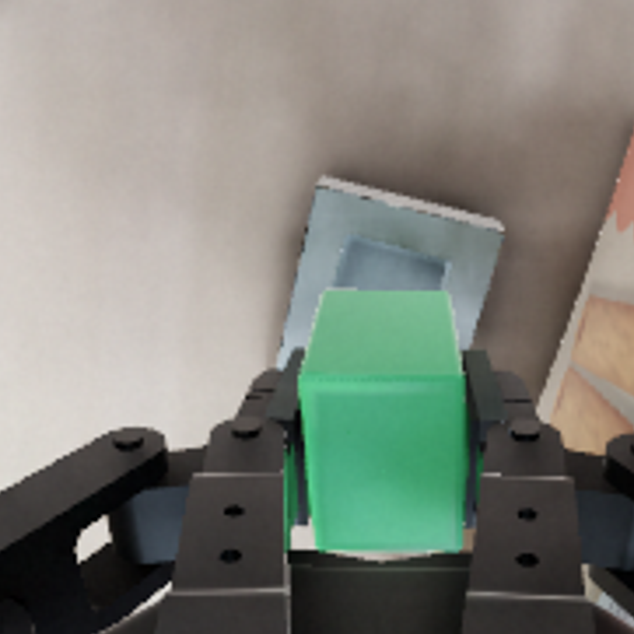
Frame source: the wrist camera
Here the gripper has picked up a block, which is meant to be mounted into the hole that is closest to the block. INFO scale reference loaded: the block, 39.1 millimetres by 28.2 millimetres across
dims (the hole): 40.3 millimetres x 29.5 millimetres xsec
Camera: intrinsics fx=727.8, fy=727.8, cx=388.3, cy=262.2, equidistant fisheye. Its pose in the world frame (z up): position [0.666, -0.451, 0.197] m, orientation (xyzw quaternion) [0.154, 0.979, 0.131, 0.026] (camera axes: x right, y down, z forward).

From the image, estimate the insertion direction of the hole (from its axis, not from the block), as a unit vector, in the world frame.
[0.00, 0.00, -1.00]
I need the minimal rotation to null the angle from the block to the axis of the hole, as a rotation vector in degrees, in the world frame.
[4, -1, 0]
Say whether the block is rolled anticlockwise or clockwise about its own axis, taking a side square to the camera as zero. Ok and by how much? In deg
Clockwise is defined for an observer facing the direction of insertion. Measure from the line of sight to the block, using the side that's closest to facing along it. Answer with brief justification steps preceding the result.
Across its leading end, its midline runs from (326, 369) to (452, 367)
Square to the camera, that would run from (326, 366) to (452, 370)
So it's rolled about 3° anticlockwise
=> anticlockwise, 3°
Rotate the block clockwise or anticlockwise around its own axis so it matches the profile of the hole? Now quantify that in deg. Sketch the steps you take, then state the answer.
Across its leading end, its midline runs from (326, 369) to (452, 367)
Matched to the hole, that would run from (327, 354) to (449, 382)
So it's rolled about 15° anticlockwise
=> clockwise, 15°
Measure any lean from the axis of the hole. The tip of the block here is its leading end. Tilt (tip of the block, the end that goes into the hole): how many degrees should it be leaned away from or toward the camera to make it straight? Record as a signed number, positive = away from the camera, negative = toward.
4°
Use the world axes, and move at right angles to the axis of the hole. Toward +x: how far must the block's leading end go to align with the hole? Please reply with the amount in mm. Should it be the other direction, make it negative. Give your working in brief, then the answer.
Move to the right ≈ -2.1 mm, along [-0.94, 0.34, 0.00]
Move away from the viewer ≈ 0.0 mm, along [0.34, 0.94, 0.00]
x: -2.1 × -0.94 + 0.0 × 0.34 = 2.0 mm
=> 2.0
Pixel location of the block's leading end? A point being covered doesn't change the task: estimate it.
(389, 368)
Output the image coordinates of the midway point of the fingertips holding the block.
(388, 402)
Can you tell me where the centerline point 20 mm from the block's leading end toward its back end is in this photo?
(387, 415)
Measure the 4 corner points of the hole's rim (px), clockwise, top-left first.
(345, 233), (455, 260), (416, 396), (312, 371)
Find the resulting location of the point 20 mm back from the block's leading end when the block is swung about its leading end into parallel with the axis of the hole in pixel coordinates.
(388, 409)
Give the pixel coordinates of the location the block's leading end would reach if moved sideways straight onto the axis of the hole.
(379, 368)
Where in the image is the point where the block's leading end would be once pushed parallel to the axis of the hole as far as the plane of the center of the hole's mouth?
(390, 318)
